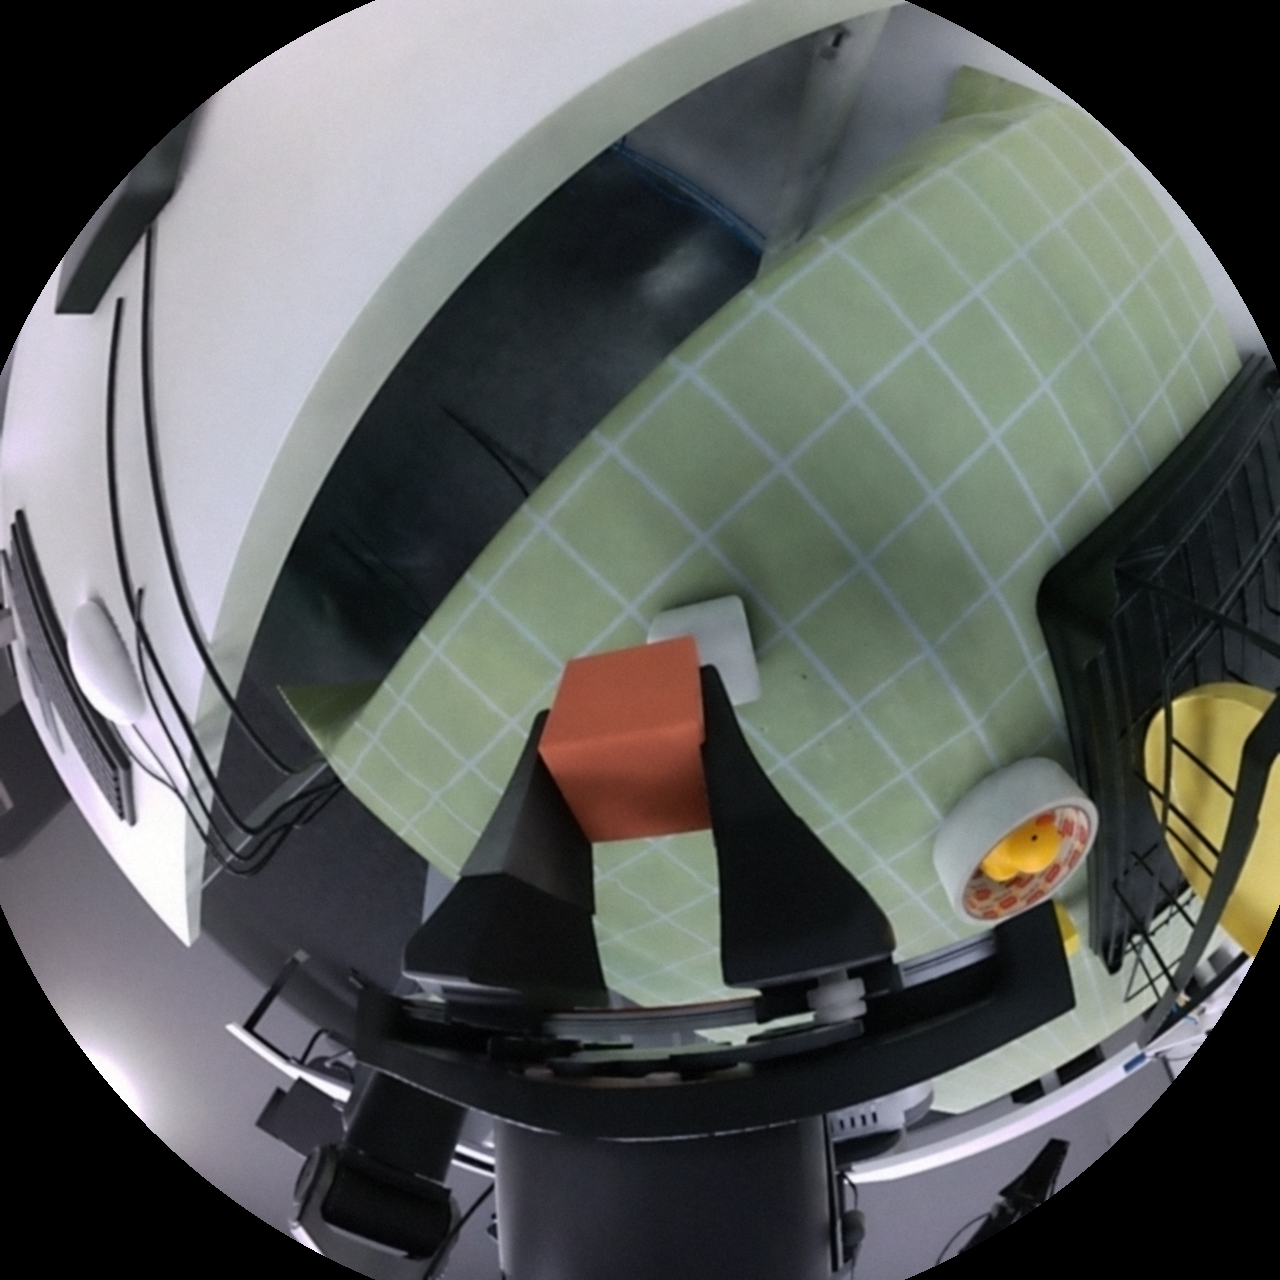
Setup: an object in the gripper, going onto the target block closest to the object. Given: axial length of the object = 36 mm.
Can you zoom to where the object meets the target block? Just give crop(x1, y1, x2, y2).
crop(500, 520, 820, 840)
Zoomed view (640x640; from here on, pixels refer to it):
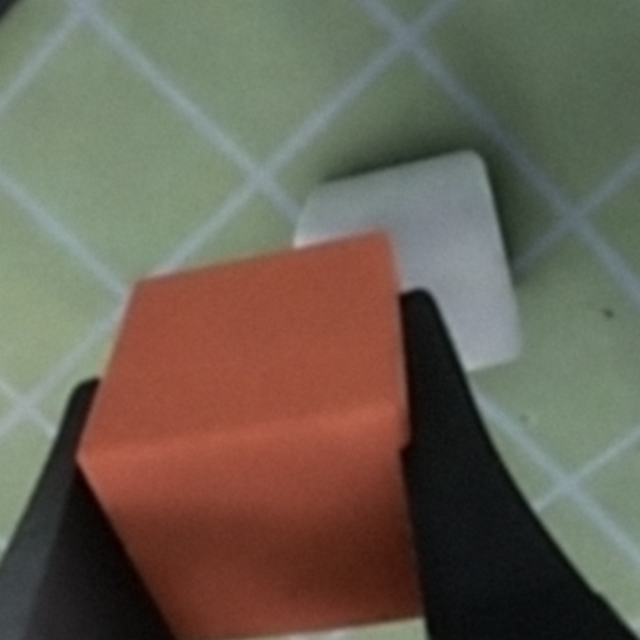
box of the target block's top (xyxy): [292, 192, 521, 398]
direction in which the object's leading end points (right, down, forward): [0.05, -0.50, 0.86]

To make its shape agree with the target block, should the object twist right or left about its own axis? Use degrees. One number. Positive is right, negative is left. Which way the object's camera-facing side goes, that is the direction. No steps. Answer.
-2

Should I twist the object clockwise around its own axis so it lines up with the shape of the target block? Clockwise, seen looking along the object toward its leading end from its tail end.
no
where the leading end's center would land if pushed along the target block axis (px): (312, 279)

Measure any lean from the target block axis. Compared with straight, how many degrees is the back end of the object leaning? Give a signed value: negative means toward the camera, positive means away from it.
+9°
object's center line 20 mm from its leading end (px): (284, 453)

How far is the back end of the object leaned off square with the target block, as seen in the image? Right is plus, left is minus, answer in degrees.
6°

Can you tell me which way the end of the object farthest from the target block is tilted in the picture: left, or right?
Right

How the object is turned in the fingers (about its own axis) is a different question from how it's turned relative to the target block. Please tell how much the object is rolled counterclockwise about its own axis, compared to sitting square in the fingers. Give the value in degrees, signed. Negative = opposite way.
-6
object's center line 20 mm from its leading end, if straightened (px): (270, 430)
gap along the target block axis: 28.4 mm
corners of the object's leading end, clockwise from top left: (132, 277), (389, 224), (436, 426), (210, 464)

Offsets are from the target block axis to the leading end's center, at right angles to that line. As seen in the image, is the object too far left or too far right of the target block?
Too far left
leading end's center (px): (291, 356)

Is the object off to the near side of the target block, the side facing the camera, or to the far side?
near
